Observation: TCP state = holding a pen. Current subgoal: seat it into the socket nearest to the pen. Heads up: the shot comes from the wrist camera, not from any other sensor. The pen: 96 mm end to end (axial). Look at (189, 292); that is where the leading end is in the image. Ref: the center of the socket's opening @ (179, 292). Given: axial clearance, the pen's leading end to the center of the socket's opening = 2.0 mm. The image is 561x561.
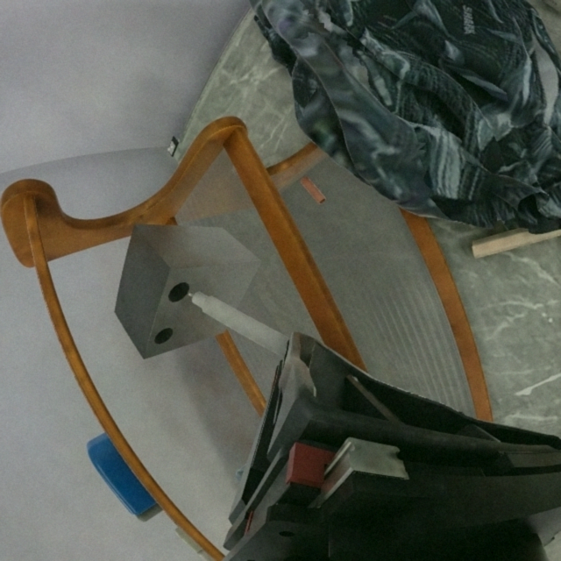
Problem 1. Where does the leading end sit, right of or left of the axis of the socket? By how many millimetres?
4.1 mm right

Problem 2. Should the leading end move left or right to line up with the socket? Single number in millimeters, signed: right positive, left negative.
-4.1

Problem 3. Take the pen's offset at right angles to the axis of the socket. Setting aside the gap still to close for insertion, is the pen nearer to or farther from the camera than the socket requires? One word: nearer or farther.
farther

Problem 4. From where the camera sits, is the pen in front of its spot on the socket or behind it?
behind

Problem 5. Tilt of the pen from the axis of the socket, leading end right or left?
Left

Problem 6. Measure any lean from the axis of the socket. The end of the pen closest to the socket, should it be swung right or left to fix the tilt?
It should be swung right.
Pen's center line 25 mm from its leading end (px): (223, 313)
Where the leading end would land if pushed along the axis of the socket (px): (187, 290)
